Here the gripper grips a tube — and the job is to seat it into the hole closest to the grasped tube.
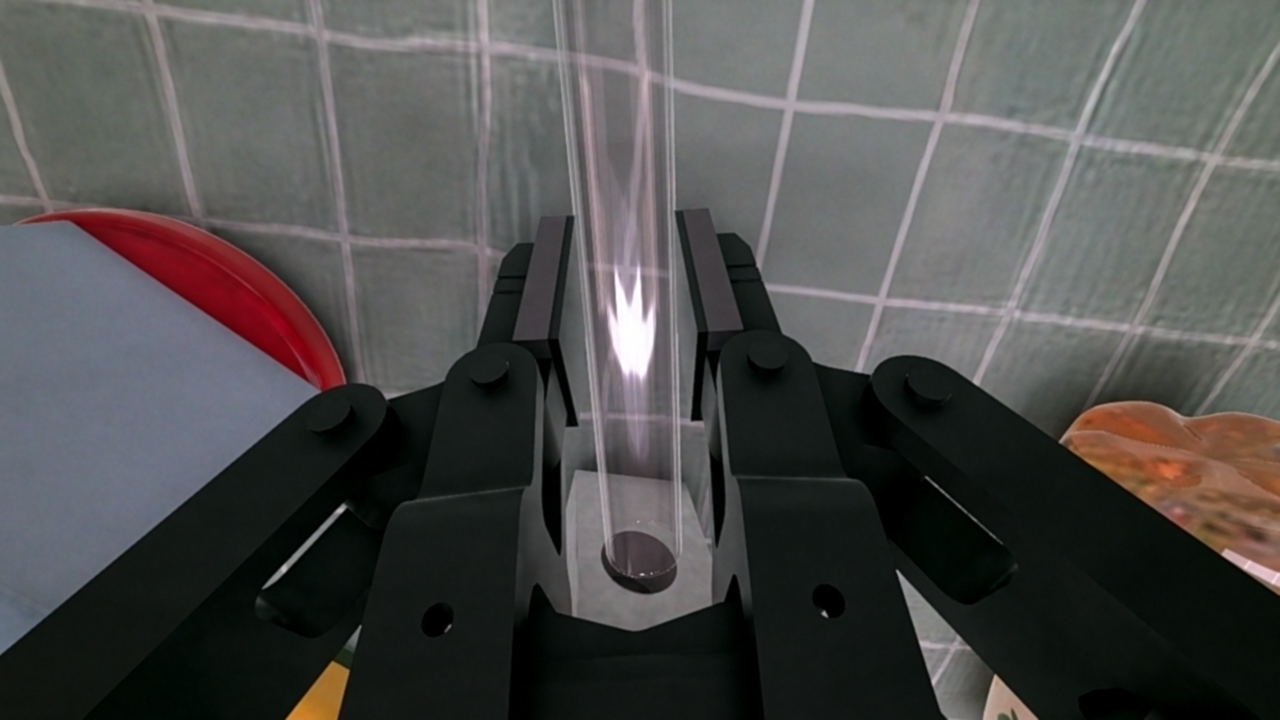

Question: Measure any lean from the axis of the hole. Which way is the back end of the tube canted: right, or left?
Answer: It's canted left.
